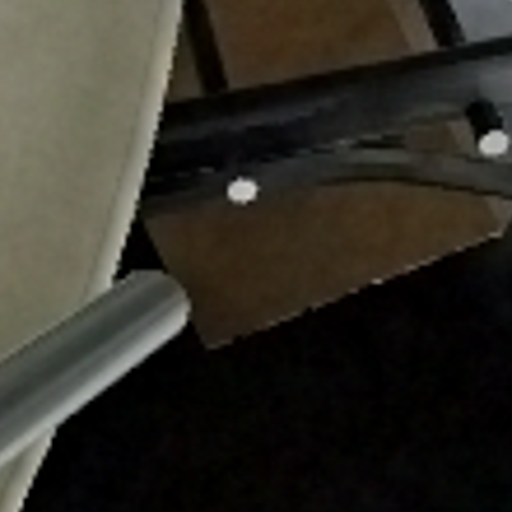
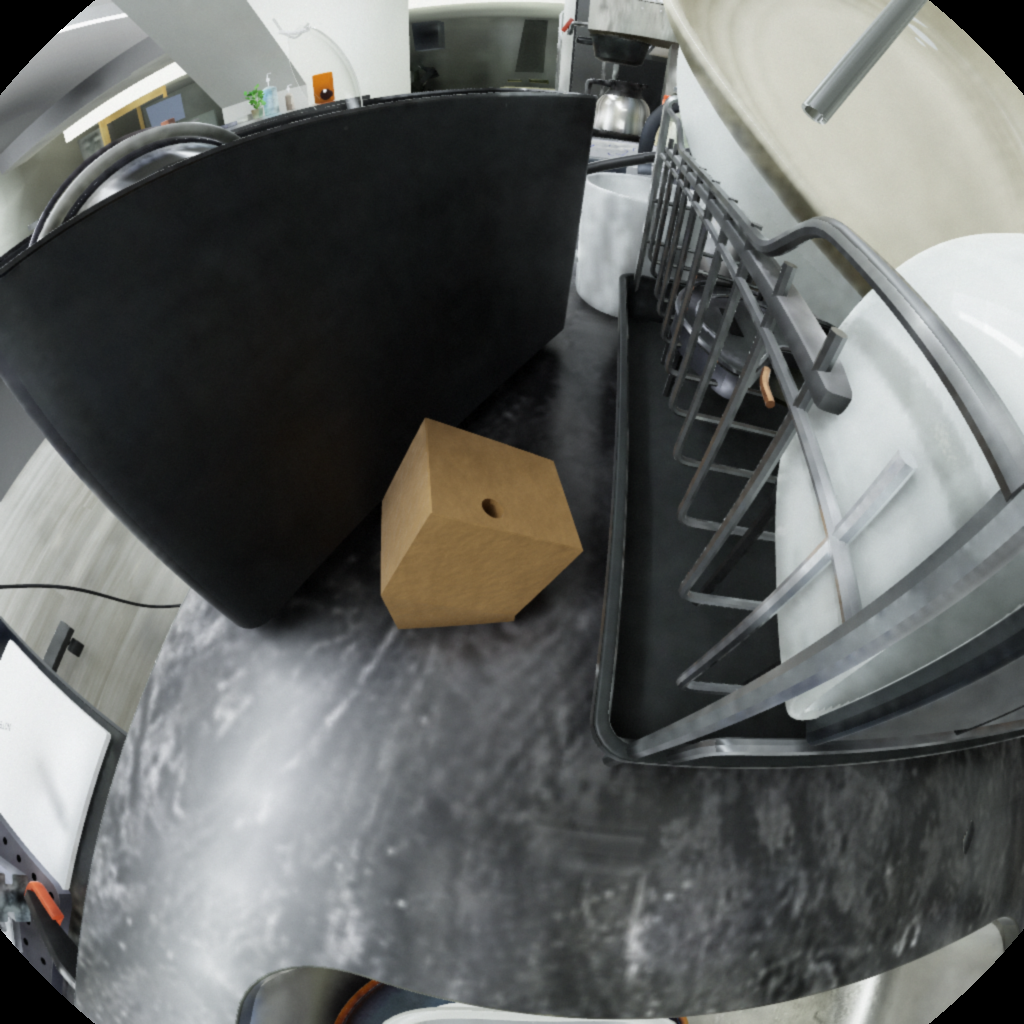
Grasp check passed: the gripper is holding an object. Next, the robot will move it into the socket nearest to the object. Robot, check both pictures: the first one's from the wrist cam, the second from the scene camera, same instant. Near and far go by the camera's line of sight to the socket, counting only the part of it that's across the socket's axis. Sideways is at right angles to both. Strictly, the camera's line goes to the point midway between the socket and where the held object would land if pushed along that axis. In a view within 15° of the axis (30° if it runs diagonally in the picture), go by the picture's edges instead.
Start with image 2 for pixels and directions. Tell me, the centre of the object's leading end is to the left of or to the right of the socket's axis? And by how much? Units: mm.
right, 2.0 mm
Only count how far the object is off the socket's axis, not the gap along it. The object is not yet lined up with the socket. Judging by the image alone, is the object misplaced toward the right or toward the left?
Toward the right
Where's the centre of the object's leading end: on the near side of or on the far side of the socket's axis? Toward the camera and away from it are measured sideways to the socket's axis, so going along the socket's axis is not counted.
far side
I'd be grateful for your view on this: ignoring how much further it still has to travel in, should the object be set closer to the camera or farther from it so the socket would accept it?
closer
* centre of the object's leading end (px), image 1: (150, 306)
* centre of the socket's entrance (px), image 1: (379, 123)
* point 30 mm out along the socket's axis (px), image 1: (345, 156)
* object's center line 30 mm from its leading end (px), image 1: (50, 376)
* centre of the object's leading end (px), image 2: (814, 113)
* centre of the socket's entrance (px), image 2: (493, 508)
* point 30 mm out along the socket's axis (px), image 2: (549, 434)
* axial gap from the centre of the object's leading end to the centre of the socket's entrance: 133.9 mm
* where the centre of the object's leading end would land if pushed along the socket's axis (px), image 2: (500, 509)
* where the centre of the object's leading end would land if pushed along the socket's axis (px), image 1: (367, 107)
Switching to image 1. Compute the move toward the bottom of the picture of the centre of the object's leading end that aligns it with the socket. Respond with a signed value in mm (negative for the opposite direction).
2.1
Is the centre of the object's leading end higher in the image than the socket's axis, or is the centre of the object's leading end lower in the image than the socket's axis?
higher
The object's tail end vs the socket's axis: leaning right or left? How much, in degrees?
left, 2 deg
